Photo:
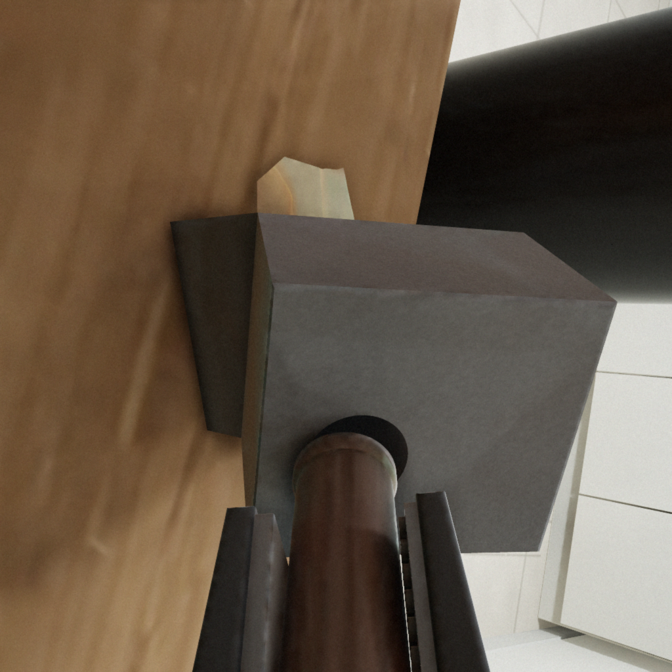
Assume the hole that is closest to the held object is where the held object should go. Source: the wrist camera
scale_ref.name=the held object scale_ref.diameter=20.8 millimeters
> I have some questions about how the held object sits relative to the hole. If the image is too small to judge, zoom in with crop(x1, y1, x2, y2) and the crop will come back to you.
crop(160, 282, 550, 672)
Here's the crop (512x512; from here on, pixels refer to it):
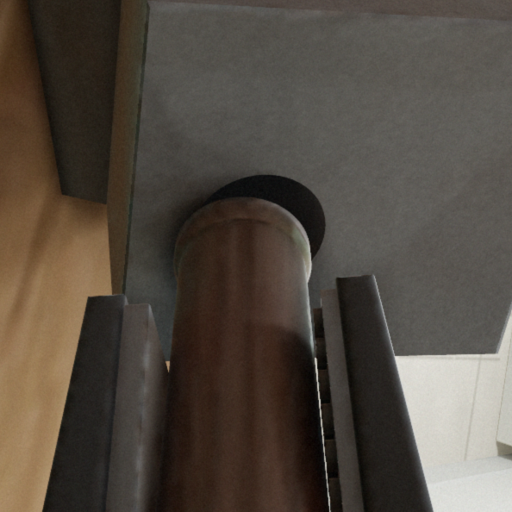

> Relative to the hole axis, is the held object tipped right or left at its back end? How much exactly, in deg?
9.7 degrees left

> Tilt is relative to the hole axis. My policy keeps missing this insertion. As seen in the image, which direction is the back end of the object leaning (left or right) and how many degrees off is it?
Left, 9.7 degrees

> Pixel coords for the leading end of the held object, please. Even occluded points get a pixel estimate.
(242, 250)

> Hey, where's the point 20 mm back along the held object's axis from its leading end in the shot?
(242, 344)

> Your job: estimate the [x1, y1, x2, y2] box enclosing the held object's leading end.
[175, 194, 309, 302]

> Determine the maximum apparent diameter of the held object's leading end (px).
134

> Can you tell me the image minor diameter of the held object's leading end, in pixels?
107

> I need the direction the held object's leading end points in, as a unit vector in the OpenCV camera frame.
[0.01, -0.45, 0.89]

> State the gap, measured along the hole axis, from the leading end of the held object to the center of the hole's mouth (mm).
3.2

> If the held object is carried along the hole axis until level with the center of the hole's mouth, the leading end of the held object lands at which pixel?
(238, 238)

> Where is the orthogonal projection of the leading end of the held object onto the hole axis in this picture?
(262, 245)
